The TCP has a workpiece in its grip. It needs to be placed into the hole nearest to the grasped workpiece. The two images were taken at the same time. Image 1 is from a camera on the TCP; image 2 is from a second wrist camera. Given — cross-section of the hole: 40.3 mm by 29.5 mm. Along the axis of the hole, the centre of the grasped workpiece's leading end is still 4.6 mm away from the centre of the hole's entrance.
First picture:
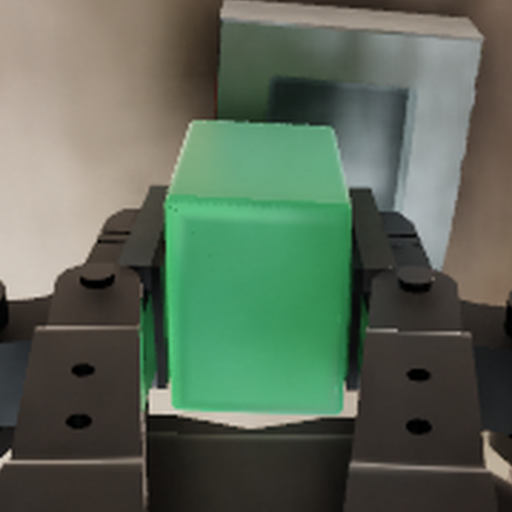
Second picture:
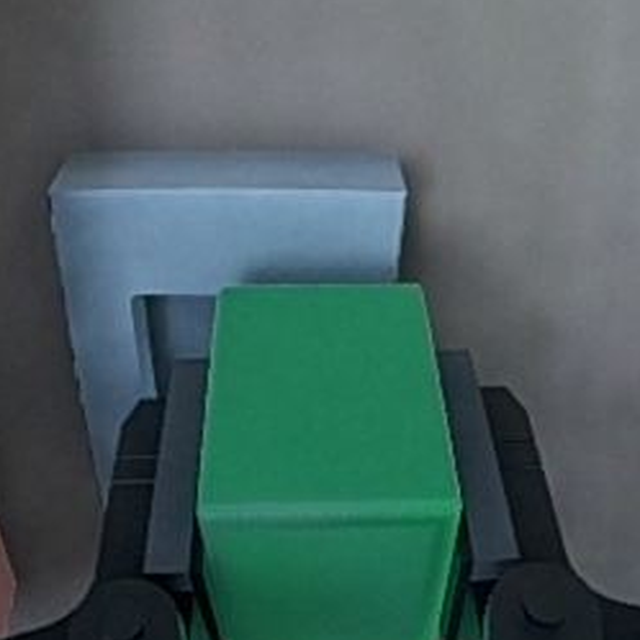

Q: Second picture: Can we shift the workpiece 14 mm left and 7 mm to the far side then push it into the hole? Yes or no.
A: No. Swing the workpiece's back end 6 deg to the near side, pivoting on its leading end. Twist it 3 deg clockwise, as seen from its back end. Then make that move, and guide it straight in.
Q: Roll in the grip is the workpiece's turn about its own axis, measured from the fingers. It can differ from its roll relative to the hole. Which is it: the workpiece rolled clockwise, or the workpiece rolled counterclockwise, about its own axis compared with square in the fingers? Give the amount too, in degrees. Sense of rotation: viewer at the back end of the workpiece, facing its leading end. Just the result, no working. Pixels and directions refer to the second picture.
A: 1 deg clockwise
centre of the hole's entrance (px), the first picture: (336, 176)
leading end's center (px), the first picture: (261, 214)
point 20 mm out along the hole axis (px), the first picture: (343, 226)
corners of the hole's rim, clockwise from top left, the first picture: (269, 75), (422, 87), (394, 264), (255, 256)
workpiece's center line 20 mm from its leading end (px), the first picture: (260, 260)
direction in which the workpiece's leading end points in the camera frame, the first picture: [-0.02, -0.21, 0.98]
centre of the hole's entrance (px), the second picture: (231, 399)
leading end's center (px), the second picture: (321, 382)
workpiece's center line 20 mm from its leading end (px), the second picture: (325, 483)
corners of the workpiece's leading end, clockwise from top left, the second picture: (217, 282), (422, 278), (404, 462), (239, 467)
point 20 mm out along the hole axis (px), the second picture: (224, 487)
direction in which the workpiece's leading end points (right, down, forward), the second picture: [-0.06, -0.73, 0.68]
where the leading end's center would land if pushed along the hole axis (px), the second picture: (320, 364)
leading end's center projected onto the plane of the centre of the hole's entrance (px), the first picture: (262, 203)
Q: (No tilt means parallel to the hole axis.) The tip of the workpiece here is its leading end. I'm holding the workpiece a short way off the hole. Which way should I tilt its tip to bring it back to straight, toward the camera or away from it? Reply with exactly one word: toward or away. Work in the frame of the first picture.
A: toward
